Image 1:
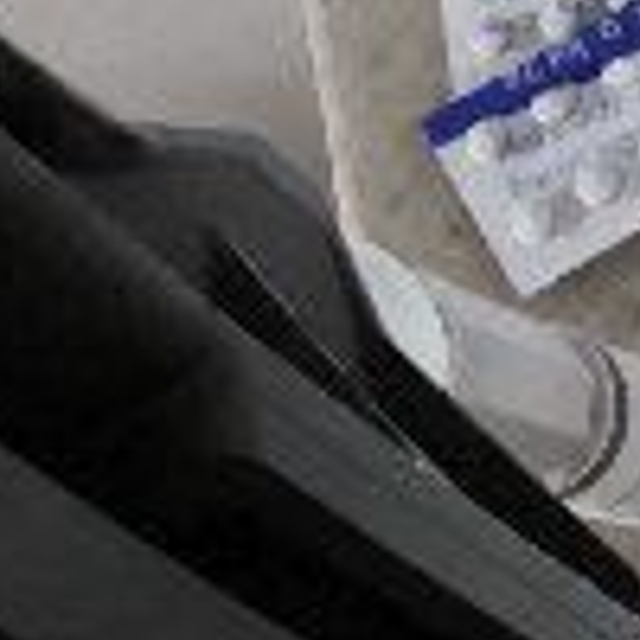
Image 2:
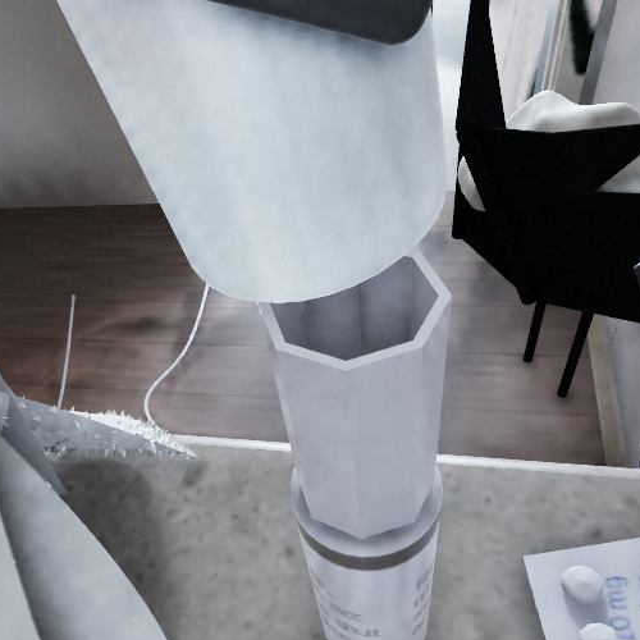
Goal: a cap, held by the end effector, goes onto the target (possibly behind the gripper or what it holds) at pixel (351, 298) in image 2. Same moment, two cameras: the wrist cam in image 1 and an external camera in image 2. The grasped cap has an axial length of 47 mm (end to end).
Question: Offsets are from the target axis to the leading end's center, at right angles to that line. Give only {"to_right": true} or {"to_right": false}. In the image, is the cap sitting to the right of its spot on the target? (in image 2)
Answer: {"to_right": false}
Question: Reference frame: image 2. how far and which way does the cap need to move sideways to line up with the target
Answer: 3.6 mm right
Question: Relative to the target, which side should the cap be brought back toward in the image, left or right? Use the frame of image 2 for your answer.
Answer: Right
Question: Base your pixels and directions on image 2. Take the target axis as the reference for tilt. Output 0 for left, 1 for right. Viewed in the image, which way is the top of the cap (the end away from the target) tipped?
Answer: 0
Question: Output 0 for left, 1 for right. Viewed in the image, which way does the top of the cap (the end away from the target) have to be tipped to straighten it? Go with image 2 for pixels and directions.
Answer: 1
